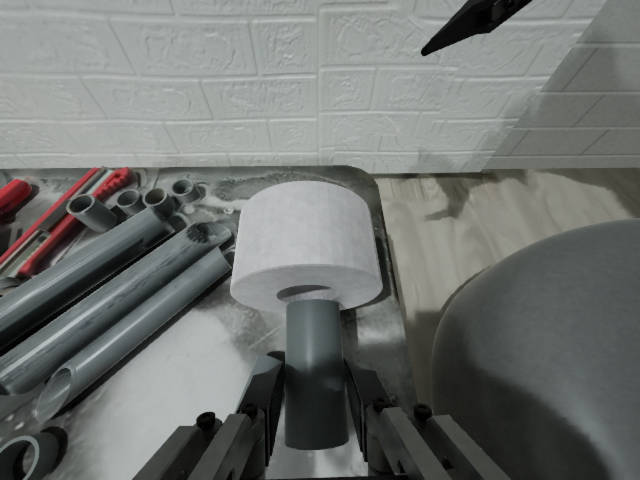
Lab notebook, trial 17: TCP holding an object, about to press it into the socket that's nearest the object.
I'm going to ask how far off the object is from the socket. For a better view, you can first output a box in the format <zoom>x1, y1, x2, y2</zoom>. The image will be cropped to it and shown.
<zoom>170, 180, 440, 450</zoom>
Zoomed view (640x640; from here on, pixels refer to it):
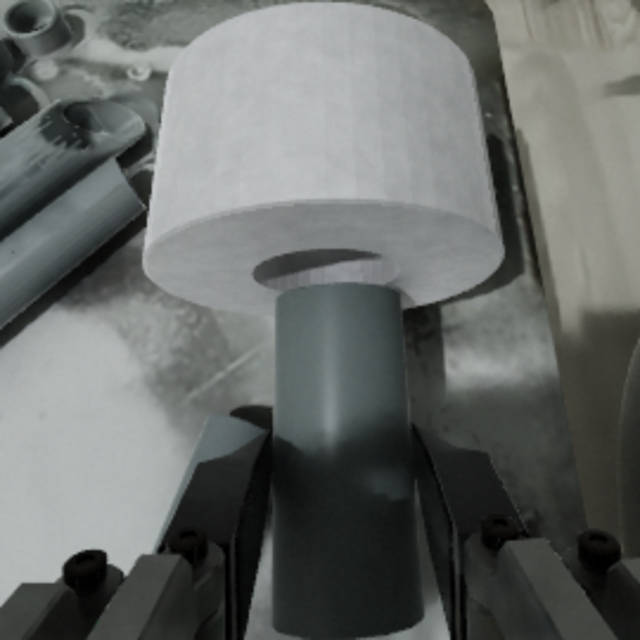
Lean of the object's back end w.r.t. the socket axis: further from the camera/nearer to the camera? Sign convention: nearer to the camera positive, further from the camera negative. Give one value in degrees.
-3
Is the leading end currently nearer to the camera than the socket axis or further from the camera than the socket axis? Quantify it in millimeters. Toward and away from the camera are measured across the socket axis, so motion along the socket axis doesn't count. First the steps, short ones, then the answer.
Leading end at [338, 297], socket at [326, 274]
Gap along the axis ≈ 1.3 mm
Pushed straight in, it lands at [338, 292]
Its miss has a component of 18.7 px further from the camera
Scale that way ≈ 1.18 px/mm
Offset = 18.7 / 1.18 = 15.8 mm
So: 15.8 mm further
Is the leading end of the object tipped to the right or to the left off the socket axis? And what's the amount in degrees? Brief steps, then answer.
Leading end at [338, 297]
50 mm back along its center line: [345, 520]
If it were straight, that would be at [344, 521]
The difference has a component of 0.7 px to the right
At about 4.47 px/mm, that's 0.7 / 4.47 = 0.2 mm
Its back end leans asin(0.2 / 50) = 0° that way
So: 0 degrees
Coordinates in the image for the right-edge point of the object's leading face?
[400, 295]
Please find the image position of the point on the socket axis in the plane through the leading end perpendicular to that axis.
[326, 279]
